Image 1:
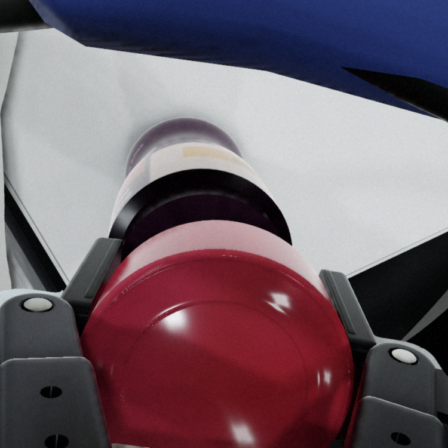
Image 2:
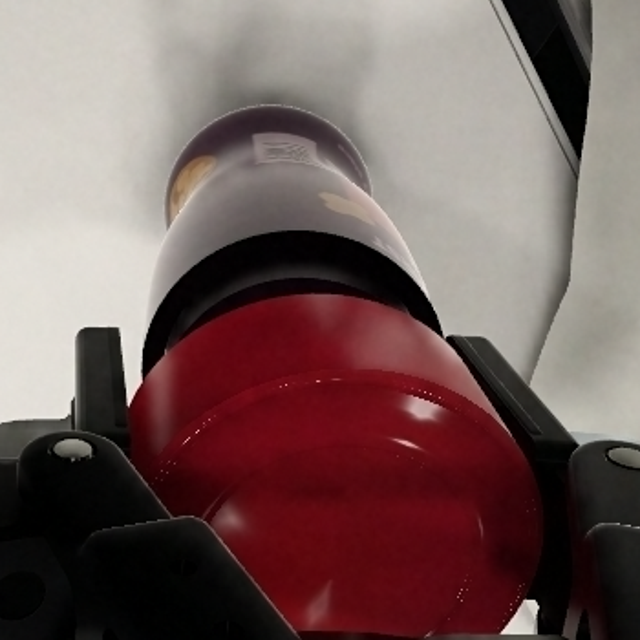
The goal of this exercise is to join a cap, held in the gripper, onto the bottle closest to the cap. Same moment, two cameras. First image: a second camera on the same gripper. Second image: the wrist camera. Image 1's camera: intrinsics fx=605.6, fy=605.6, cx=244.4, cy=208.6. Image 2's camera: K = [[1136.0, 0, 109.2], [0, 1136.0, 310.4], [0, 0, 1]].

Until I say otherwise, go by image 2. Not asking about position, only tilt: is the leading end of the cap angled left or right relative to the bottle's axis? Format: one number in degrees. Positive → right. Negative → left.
-5.2

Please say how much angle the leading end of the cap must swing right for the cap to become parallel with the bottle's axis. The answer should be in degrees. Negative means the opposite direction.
+5.2

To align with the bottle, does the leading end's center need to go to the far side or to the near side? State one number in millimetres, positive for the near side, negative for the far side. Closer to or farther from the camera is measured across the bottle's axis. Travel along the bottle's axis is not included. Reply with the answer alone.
-3.3

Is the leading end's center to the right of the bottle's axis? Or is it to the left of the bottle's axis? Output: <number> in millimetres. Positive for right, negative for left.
-0.6

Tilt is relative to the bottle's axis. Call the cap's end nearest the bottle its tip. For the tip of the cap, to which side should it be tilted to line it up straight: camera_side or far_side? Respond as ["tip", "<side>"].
["tip", "far_side"]

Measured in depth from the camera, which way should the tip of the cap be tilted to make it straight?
Away from the camera
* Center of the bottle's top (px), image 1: [204, 277]
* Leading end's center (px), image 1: [215, 333]
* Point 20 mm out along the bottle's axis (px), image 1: [210, 313]
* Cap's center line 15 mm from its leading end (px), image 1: [215, 368]
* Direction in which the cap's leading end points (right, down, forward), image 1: [-0.04, -0.23, 0.97]
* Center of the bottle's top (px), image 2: [296, 405]
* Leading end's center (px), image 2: [300, 461]
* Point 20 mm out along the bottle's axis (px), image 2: [306, 472]
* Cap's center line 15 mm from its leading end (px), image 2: [321, 528]
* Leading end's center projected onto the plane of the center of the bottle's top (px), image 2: [290, 386]
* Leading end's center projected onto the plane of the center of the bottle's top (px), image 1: [207, 289]

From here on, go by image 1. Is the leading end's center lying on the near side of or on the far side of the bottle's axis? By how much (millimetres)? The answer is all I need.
3.4 mm to the far side
